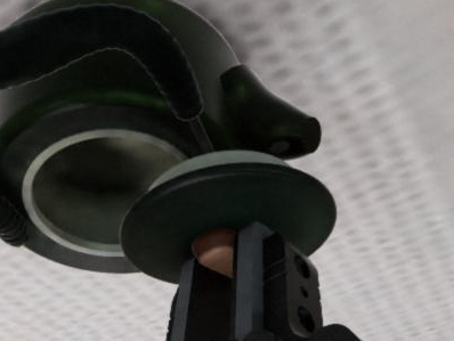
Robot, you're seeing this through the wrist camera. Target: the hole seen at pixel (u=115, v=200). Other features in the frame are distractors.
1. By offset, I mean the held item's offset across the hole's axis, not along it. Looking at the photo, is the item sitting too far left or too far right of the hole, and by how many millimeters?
Too far right, 33.4 mm
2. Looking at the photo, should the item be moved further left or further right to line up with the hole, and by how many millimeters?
Further left, 33.4 mm
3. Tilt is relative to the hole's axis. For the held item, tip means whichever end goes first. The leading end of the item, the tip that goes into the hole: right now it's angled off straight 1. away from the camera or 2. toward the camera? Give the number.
2
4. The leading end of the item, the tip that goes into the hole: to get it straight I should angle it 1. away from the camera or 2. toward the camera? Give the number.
1
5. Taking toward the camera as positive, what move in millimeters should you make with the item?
-13.4 mm
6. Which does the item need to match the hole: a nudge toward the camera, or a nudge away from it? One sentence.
It needs a nudge away from the camera.
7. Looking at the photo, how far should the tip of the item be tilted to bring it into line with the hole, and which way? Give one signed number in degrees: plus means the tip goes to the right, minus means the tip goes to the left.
2°
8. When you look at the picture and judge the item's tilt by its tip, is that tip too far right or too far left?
The tip is too far left.
